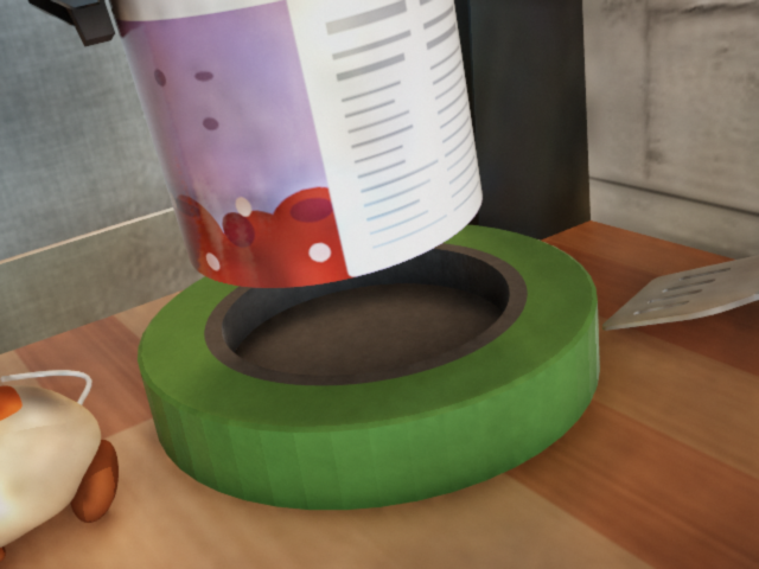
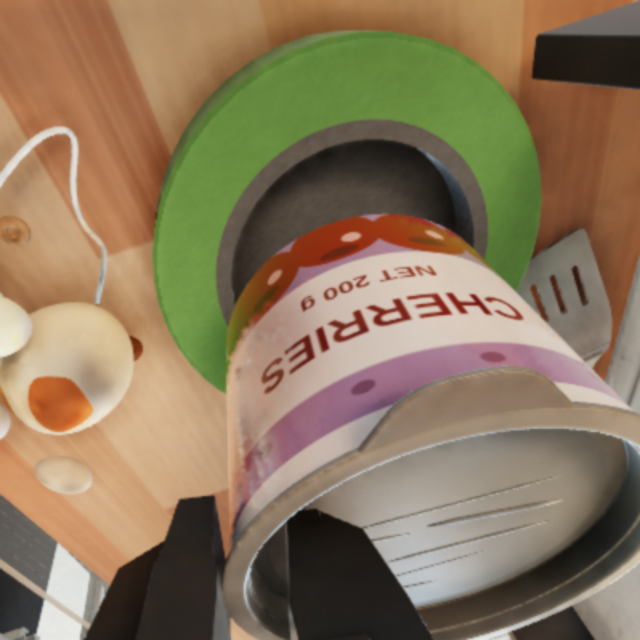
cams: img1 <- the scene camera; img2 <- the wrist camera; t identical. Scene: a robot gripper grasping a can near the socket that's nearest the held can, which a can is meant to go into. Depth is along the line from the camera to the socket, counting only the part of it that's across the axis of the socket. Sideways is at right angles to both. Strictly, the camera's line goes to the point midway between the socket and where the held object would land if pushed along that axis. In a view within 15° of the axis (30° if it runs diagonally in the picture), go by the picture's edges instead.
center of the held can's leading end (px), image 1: (334, 217)
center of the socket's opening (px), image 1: (364, 302)
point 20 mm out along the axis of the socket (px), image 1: (352, 220)
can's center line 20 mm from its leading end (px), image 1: (313, 125)
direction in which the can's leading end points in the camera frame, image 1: [0.19, 0.88, 0.44]
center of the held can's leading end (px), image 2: (361, 348)
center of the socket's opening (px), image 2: (356, 277)
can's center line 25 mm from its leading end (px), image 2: (392, 425)
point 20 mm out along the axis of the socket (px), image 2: (381, 314)
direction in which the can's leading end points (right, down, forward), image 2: [-0.12, -0.65, 0.75]
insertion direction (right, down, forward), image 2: [-0.19, -0.62, 0.76]
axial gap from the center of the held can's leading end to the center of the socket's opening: 23.9 mm
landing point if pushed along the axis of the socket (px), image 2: (334, 299)
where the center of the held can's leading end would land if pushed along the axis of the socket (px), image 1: (350, 318)

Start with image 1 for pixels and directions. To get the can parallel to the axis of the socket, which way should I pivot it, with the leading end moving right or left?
left

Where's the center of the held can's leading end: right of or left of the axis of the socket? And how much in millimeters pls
3.7 mm left

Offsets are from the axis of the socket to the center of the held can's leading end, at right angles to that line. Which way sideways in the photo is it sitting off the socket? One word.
left

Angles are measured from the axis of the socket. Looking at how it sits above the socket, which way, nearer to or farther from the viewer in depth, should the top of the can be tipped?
Away from the viewer

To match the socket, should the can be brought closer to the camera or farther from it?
Farther
